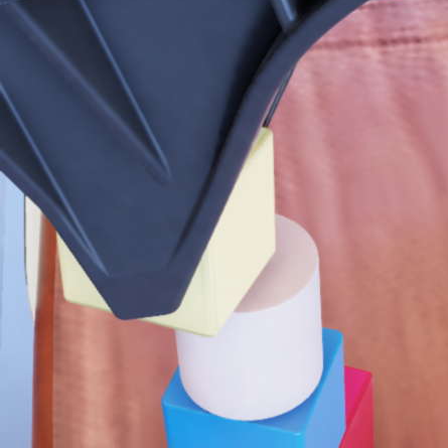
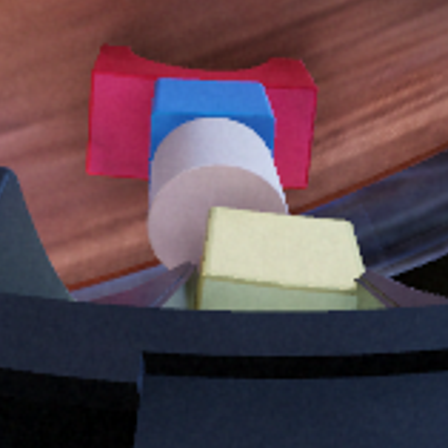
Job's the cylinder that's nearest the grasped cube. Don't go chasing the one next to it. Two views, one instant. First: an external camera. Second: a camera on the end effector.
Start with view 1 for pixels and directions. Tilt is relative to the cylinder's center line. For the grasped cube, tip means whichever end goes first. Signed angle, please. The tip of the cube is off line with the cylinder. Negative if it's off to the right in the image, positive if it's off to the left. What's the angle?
2°
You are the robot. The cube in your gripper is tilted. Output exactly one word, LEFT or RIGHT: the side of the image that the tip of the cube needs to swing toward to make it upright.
RIGHT
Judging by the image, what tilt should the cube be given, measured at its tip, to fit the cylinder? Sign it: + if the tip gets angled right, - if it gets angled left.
2°
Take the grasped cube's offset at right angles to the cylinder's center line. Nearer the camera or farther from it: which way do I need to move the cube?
Farther from it.
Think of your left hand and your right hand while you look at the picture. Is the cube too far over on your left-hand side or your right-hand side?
It's too far over on the left-hand side.
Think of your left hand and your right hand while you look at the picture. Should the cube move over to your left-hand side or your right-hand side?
It should move over to the right-hand side.
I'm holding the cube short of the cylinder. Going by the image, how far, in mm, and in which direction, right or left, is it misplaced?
13.5 mm, left
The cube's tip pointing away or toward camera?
toward
